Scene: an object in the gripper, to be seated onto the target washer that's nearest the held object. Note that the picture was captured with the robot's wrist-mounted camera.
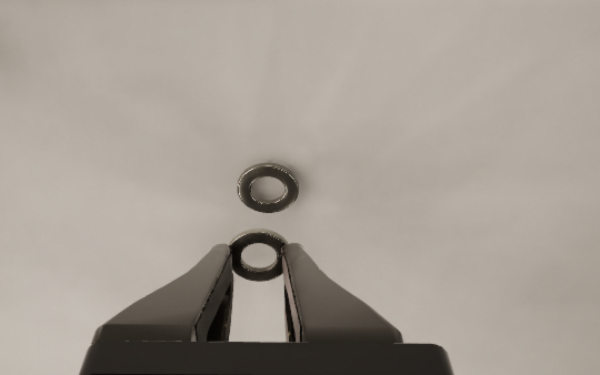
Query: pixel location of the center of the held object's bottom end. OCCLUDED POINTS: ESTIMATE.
(259, 253)

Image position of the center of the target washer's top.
(267, 190)

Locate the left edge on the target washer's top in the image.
(236, 189)

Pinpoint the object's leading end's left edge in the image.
(226, 252)

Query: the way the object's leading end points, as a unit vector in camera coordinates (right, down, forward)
[0.00, -0.60, 0.80]

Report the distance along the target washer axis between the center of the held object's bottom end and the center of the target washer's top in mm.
19.8 mm

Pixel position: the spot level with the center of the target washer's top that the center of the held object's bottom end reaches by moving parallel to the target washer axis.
(261, 210)

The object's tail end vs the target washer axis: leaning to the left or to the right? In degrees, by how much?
0.5° right

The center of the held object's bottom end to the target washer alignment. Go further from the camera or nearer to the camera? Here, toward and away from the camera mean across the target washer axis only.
Nearer

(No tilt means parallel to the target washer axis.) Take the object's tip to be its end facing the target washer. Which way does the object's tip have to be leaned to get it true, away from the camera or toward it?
Toward

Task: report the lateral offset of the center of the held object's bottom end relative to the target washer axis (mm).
8.7
